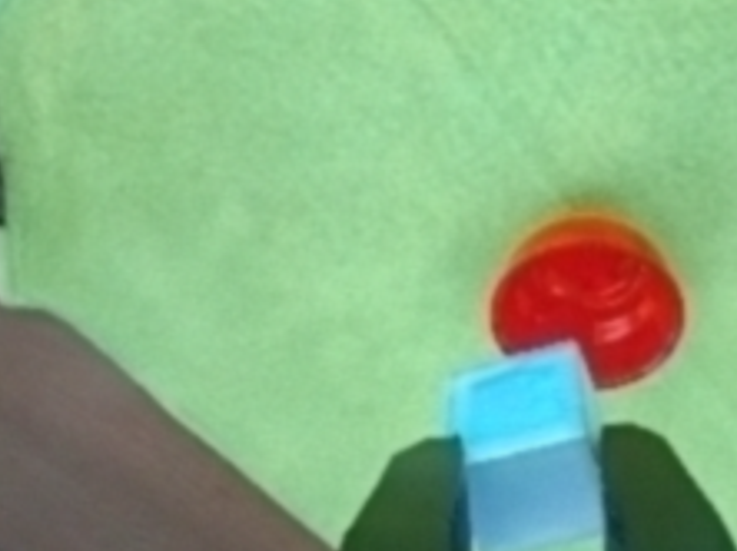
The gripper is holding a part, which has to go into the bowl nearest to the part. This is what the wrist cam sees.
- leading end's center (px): x=529, y=401
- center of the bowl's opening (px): x=587, y=319
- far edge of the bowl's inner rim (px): x=584, y=385
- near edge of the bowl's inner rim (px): x=590, y=248
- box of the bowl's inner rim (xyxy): [499, 249, 675, 384]
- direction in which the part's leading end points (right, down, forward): [-0.05, -0.44, 0.90]
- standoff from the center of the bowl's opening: 50 mm
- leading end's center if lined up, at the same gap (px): x=587, y=492

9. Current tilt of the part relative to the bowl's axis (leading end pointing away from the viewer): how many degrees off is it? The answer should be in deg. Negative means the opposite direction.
3

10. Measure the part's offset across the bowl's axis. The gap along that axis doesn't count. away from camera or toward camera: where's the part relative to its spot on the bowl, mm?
toward camera, 24 mm

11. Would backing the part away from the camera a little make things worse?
No

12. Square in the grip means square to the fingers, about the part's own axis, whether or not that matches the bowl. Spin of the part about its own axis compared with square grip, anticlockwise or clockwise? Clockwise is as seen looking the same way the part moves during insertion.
anticlockwise
